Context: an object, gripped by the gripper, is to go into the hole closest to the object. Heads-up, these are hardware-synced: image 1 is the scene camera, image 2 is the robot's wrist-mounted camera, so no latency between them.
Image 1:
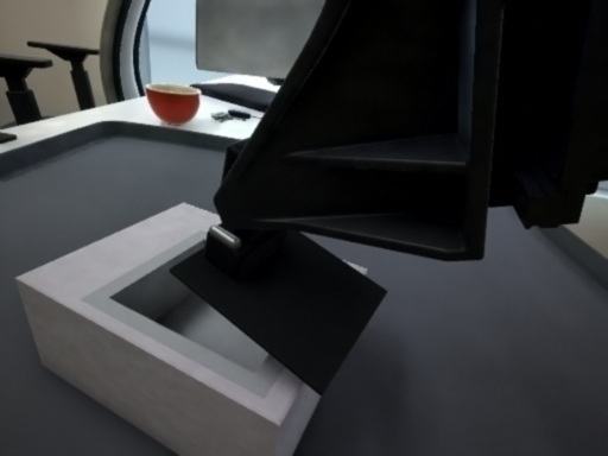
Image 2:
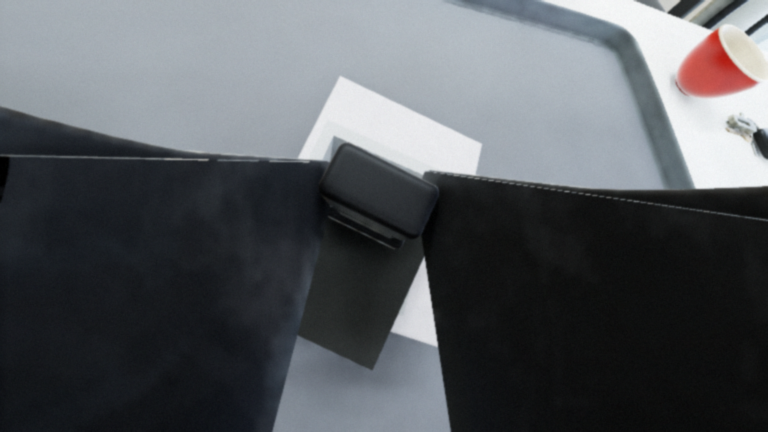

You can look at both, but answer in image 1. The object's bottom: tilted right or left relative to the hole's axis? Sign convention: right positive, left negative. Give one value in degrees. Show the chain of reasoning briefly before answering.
Bottom at (287, 283)
20 mm back along its center line: (300, 250)
If it were straight, that would be at (292, 242)
The difference has a component of 7.0 px right
At about 2.59 px/mm, that's 7.0 / 2.59 = 2.7 mm
Its back end leans asin(2.7 / 20) = 8° that way, so its bottom points left
Answer: -8
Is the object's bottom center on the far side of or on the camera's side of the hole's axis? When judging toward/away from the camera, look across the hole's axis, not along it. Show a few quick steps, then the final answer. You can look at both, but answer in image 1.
Image 1: bottom at (287, 283), hole at (223, 290)
Image 2: bottom at (346, 261), hole at (362, 211)
Let g be the gap along the axis, d the offset away from image 1's camera, and s the offset to the right in image 1
s ≈ 27.3 mm
In image 1 it looks 2.7 mm out along the axis: 0.78 g + 0.63 d - 0.07 s = 2.7
In image 2 it looks 6.3 mm across the axis (right is positive): 0.75 d + 0.66 s = 6.3
Solving: g = 18.5 mm, d = -15.6 mm
Answer: camera's side
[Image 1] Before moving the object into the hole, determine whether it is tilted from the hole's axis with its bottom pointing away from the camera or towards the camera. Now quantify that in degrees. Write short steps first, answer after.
If it were straight, the object would be seen about 53° from end-on
It's seen about 42° from end-on
Its back end leans 53 - 42 = 11° towards the camera, so its bottom points away from the camera
Answer: 11° away
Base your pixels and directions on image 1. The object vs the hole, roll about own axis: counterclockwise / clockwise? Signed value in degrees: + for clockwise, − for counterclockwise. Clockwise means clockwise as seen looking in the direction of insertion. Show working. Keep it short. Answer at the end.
Across its bottom, its midline runs from (224, 237) to (359, 336)
Matched to the hole, that would run from (218, 241) to (362, 330)
So it's rolled about 6° clockwise
Answer: 6
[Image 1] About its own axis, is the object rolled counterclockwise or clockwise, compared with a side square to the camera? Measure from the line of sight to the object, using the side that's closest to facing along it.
clockwise
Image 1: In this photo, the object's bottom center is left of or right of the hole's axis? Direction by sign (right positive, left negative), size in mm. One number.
27.3
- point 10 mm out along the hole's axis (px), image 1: (224, 273)
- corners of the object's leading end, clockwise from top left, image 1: (168, 272), (265, 211), (386, 293), (320, 396)
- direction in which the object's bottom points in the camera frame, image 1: [-0.28, 0.74, 0.62]
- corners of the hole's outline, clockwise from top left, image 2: (333, 135), (429, 177), (395, 295), (277, 254)
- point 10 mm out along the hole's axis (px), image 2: (366, 205)
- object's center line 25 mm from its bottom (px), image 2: (342, 267)
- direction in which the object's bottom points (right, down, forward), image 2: [-0.08, 0.11, 0.99]
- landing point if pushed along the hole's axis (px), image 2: (342, 265)
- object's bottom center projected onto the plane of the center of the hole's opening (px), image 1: (282, 316)
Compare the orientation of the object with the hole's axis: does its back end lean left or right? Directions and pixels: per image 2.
left
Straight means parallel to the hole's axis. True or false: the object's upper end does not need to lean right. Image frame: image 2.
false
